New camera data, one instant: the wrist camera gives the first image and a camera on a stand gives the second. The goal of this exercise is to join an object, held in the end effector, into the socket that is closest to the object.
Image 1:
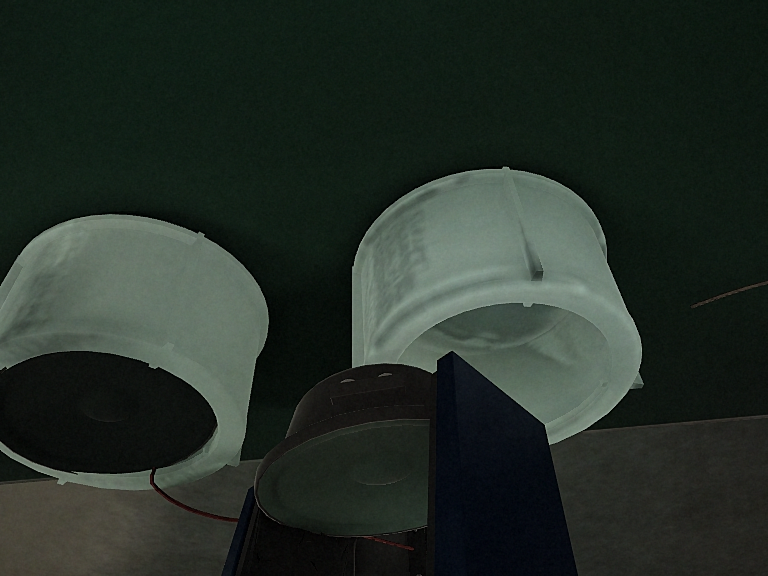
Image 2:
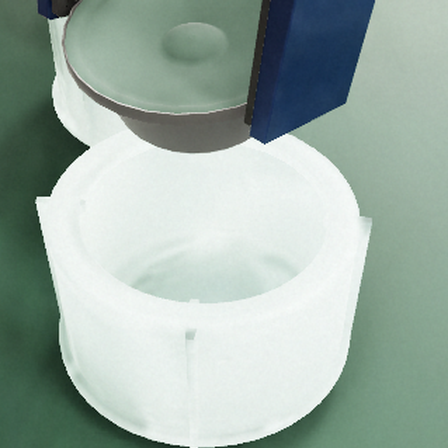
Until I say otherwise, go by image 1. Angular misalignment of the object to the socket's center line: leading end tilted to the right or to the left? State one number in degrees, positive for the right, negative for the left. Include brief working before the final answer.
Leading end at [374, 402]
10 mm back along its center line: [379, 443]
If it were straight, that would be at [375, 441]
The difference has a component of 3.5 px to the right
At about 4.73 px/mm, that's 3.5 / 4.73 = 0.7 mm
Its back end leans asin(0.7 / 10) = 4° that way, so its leading end points to the left
So: -4
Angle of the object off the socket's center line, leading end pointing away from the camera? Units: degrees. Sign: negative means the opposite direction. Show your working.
If it were straight, the object would be seen about 54° from end-on
It's seen about 58° from end-on
Its back end leans 58 - 54 = 4° further from the camera, so its leading end points nearer to the camera
So: -4
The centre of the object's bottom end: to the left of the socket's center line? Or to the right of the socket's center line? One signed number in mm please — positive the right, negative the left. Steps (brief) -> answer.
Leading end at [374, 402], socket at [500, 382]
Gap along the axis ≈ 4.1 mm
Pushed straight in, it lands at [373, 388]
Its miss has a component of 127.1 px to the left
Scale that way ≈ 4.43 px/mm
Offset = 127.1 / 4.43 = 28.7 mm
So: -28.7
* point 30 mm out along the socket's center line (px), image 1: [527, 506]
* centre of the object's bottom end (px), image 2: [200, 105]
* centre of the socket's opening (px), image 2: [205, 208]
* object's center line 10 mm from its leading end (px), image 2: [195, 67]
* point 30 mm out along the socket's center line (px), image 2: [203, 79]
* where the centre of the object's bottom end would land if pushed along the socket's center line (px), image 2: [200, 120]
